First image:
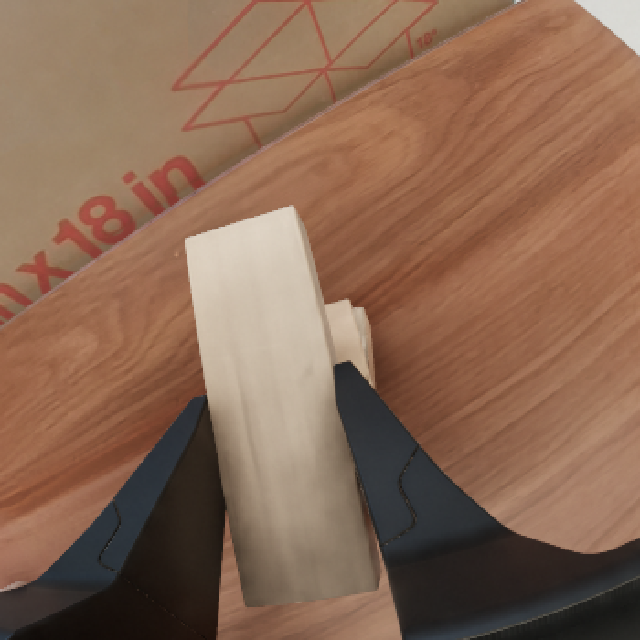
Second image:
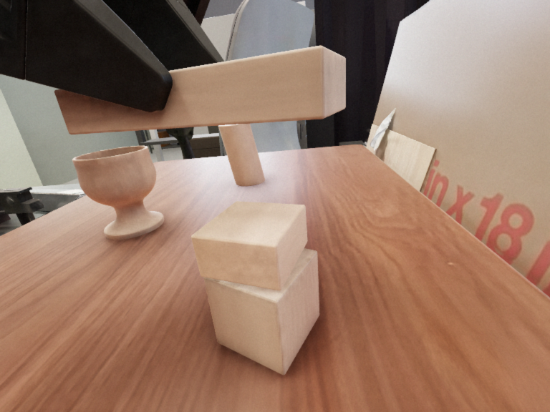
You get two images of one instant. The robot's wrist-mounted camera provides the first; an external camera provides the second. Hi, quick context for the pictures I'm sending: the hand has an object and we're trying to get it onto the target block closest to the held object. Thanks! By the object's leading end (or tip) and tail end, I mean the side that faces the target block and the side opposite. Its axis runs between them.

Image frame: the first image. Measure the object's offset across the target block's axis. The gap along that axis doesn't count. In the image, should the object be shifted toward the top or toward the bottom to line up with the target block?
Toward the top

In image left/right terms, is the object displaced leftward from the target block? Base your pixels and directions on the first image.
Yes

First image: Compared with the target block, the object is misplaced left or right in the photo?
Left

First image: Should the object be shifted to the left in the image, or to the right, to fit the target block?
It should be shifted to the right.
